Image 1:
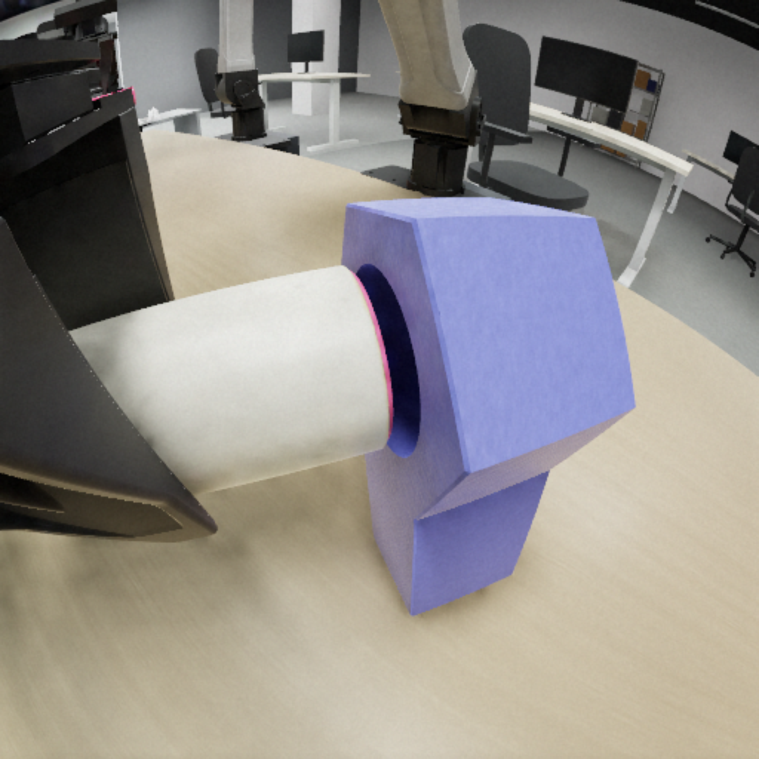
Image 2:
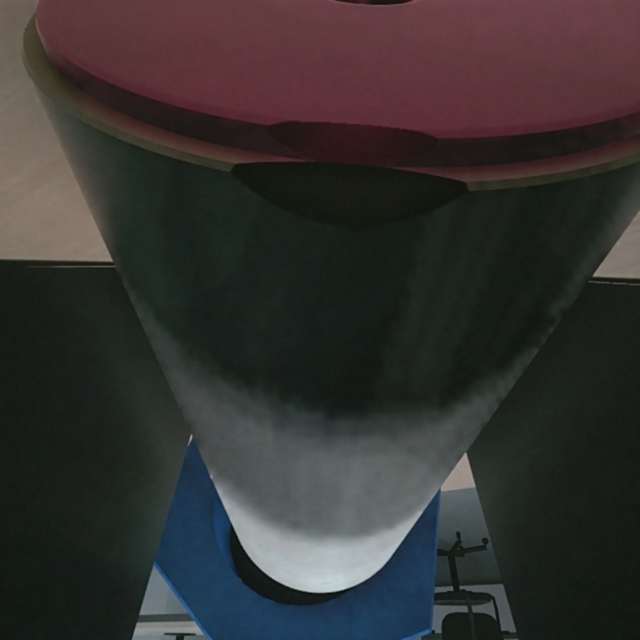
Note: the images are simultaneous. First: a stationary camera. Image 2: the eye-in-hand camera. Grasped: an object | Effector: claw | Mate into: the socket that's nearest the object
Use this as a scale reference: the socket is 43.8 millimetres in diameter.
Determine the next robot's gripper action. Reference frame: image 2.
Shift the object 4.1 mm to the left and 1.5 mm toward the viewer. Then guide it straight in.

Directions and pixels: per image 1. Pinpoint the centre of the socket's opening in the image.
(379, 362)

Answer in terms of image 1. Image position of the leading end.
(362, 357)

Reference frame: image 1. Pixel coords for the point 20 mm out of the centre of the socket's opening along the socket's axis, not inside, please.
(290, 380)

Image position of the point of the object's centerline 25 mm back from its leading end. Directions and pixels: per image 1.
(255, 381)

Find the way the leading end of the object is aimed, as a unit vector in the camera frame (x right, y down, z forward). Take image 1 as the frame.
[0.94, -0.22, 0.25]

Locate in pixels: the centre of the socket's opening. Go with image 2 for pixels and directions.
(303, 500)

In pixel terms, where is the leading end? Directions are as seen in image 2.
(319, 491)

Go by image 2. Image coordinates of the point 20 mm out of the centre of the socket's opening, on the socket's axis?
(302, 472)

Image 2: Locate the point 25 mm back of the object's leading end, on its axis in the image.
(323, 449)

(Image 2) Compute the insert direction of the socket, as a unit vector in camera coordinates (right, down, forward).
[-0.03, 0.62, 0.79]

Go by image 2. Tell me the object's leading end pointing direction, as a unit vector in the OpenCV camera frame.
[-0.03, 0.64, 0.77]

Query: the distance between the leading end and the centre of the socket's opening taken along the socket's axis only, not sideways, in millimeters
2.6

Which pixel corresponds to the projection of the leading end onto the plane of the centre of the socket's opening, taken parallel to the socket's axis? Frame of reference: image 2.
(319, 494)

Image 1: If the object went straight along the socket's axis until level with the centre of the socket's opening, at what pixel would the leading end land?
(373, 354)
